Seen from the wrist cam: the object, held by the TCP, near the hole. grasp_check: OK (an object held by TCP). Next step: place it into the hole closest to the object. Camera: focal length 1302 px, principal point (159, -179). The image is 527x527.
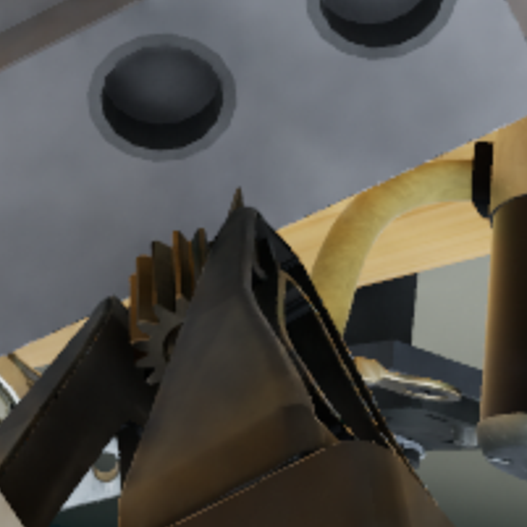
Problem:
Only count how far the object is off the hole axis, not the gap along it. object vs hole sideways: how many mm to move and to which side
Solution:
3.7 mm, left
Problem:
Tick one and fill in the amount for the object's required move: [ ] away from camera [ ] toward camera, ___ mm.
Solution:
Toward camera, 6.5 mm
